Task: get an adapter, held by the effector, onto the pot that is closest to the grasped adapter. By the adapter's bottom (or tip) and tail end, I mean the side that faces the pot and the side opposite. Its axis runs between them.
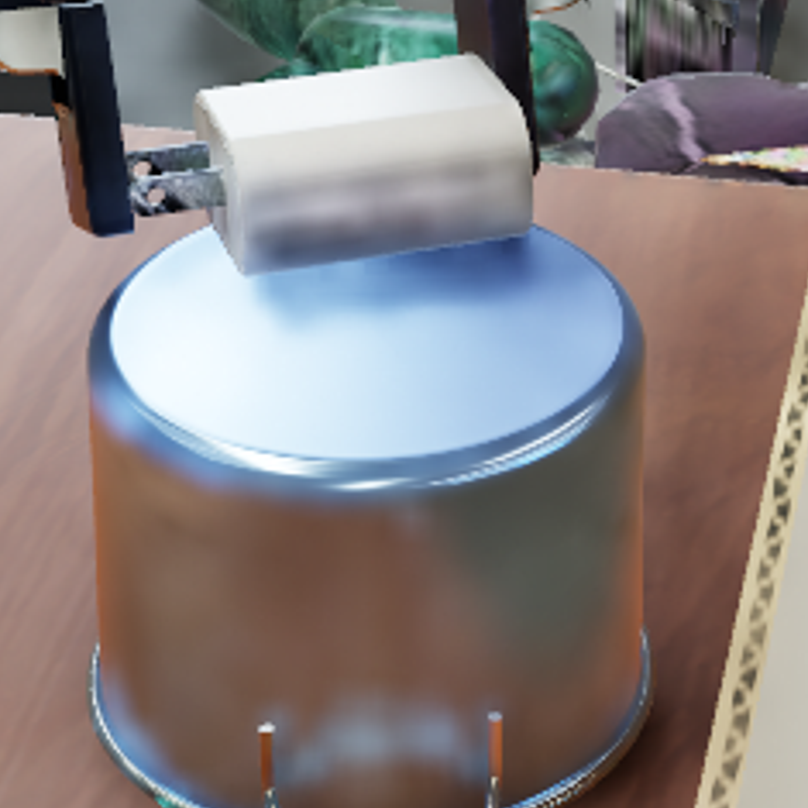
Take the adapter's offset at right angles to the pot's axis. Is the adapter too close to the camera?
No.

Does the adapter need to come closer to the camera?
Yes.

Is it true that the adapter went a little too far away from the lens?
Yes

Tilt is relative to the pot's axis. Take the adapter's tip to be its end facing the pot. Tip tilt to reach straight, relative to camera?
7° away from the camera.

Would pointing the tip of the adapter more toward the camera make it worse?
Yes

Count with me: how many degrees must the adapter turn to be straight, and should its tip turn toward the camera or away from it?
7 degrees, away from the camera.

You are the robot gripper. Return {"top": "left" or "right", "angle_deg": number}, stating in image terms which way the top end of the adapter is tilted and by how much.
{"top": "left", "angle_deg": 3}
